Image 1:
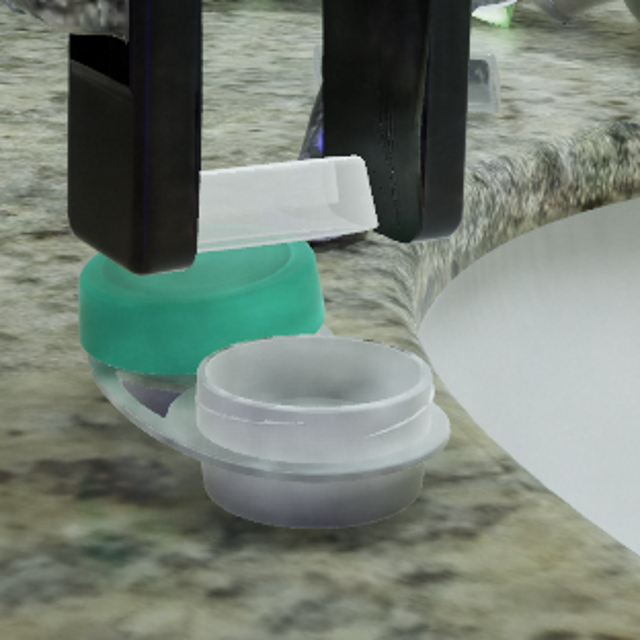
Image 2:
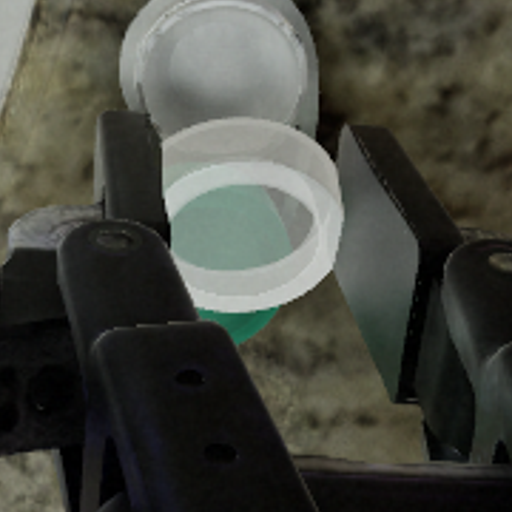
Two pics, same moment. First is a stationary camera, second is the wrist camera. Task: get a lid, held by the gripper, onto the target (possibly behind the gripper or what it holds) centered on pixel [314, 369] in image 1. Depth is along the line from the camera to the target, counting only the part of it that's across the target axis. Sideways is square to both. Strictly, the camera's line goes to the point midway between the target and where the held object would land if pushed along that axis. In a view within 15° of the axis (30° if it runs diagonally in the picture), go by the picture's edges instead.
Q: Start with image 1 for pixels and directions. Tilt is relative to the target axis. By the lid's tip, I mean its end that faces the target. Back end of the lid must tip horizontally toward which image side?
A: Right

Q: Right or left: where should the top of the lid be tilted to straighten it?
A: right

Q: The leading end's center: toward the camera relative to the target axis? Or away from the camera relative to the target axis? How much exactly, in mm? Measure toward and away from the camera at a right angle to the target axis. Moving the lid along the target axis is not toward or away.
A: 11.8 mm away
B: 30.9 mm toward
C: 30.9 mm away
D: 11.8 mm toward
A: A
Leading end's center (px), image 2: (233, 199)
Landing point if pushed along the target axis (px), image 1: (245, 337)
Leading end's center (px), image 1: (246, 242)
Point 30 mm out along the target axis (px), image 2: (255, 167)

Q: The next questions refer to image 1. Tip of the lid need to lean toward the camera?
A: No

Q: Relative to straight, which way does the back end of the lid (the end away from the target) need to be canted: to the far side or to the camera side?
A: Camera side
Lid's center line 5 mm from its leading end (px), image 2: (237, 223)
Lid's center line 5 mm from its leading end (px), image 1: (241, 200)
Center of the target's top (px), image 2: (222, 81)
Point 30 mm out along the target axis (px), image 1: (318, 112)
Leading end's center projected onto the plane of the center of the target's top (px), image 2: (222, 164)
